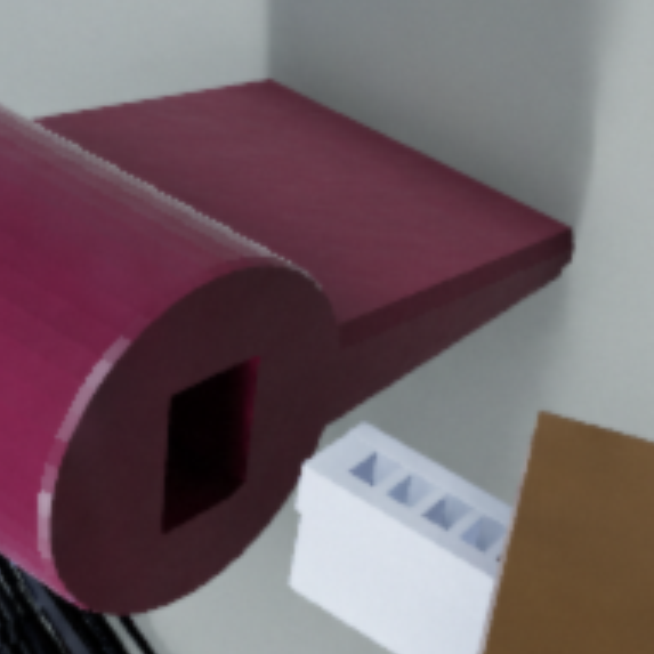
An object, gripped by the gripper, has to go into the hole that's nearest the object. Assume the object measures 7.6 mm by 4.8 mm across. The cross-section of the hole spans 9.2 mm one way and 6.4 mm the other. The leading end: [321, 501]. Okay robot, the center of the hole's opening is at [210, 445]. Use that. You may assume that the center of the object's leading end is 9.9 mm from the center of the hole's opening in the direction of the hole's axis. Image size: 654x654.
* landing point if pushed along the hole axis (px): [170, 408]

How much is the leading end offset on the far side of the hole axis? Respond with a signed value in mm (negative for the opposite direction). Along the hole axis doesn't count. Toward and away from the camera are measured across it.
-4.8

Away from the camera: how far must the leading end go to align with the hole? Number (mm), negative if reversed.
4.8

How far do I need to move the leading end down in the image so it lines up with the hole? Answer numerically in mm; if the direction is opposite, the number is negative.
0.5
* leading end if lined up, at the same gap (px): [353, 533]
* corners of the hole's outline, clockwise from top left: [169, 395], [259, 353], [245, 488], [160, 536]

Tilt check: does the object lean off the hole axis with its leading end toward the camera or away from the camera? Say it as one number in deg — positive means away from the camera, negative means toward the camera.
-3.1

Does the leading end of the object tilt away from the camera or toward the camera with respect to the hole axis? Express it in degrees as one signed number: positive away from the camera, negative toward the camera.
-3.1
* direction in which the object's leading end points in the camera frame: [-0.84, -0.47, 0.25]
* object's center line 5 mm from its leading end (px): [406, 553]
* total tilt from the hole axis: 3.2 degrees
